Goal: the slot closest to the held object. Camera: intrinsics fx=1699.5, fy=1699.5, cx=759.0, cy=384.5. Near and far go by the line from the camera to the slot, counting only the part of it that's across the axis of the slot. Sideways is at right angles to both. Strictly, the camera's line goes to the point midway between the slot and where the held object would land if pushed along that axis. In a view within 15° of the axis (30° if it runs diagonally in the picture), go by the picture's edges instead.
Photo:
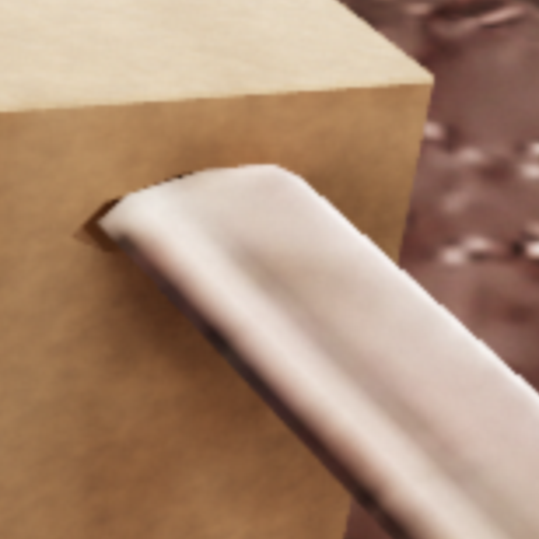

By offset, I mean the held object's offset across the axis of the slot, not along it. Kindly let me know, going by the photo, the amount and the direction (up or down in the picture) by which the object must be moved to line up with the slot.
Down, 1.3 mm
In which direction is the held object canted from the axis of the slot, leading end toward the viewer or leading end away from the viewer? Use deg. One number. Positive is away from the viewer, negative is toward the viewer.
+0.8
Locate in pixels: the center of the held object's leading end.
(202, 199)
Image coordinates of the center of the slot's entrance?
(183, 208)
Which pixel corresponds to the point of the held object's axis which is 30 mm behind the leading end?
(460, 453)
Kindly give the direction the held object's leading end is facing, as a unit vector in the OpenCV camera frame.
[-0.65, -0.53, 0.54]
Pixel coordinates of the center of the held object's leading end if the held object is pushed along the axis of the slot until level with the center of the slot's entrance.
(196, 193)
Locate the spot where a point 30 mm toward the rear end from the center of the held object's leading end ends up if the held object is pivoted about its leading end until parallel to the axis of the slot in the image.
(465, 455)
